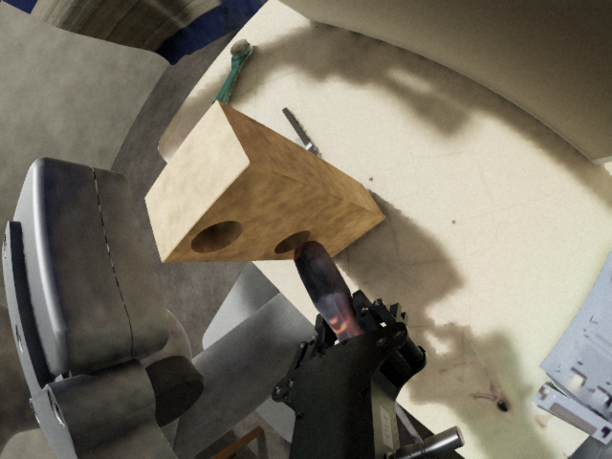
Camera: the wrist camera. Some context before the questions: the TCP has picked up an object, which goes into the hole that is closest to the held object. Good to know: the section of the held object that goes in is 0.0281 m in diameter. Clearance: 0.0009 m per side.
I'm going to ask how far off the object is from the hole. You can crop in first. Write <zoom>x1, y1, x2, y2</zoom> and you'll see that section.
<zoom>230, 200, 380, 350</zoom>
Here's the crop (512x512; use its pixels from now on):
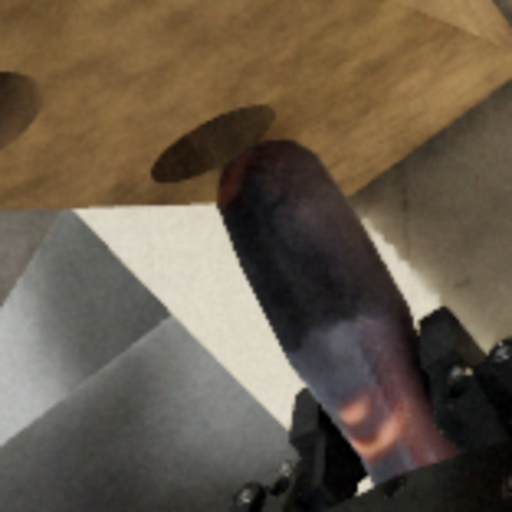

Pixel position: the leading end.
[250, 151]

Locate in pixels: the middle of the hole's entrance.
[213, 145]

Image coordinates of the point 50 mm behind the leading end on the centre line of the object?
[358, 344]

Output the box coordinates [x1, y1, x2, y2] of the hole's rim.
[150, 104, 275, 183]

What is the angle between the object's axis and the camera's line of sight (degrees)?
71°

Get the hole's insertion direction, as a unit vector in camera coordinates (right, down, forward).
[-0.47, -0.81, 0.35]

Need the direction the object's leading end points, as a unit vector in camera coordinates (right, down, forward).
[-0.46, -0.81, 0.36]

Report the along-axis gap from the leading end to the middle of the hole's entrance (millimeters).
0.9 mm

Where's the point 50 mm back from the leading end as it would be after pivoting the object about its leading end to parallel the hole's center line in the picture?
[360, 343]

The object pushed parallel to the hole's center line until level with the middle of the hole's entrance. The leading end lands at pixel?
[248, 148]

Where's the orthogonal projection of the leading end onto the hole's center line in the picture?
[215, 149]

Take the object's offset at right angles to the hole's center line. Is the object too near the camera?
No

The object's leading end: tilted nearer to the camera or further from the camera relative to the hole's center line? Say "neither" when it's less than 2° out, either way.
neither

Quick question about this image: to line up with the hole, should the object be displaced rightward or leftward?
It should be displaced leftward.

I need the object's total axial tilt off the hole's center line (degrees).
1°
